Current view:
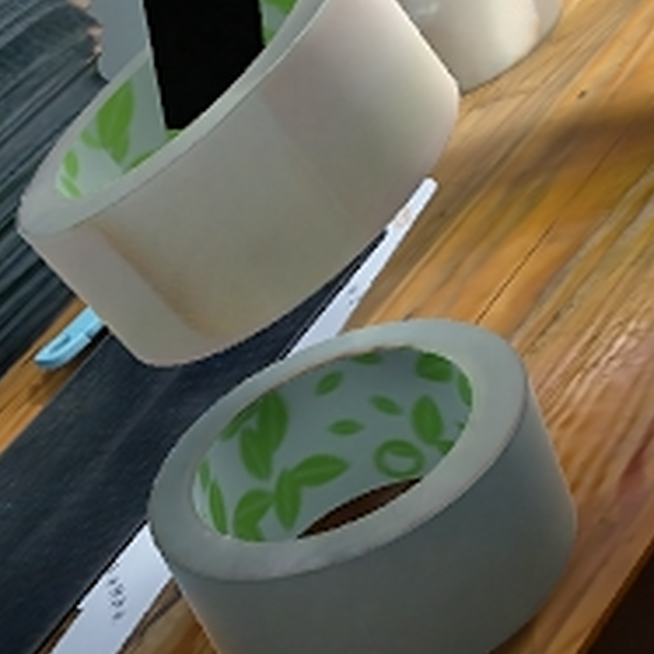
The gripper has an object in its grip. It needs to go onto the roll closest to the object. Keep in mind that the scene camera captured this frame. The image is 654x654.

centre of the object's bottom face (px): (285,217)
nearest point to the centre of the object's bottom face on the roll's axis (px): (253,288)

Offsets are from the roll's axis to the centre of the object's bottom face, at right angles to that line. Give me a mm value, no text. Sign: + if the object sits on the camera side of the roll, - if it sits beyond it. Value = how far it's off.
-29.6

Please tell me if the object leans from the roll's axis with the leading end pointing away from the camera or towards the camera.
towards

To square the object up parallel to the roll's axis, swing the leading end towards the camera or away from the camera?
away
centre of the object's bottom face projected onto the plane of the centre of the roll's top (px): (353,366)
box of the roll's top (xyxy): [146, 317, 525, 581]
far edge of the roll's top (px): (289,353)
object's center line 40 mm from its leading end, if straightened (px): (221,79)
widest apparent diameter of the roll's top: 411 px
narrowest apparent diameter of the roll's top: 212 px
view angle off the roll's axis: 58.4°

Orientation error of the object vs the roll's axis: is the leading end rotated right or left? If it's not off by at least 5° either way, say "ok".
right
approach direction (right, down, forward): [0.45, 0.71, 0.54]
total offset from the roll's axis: 33.0 mm
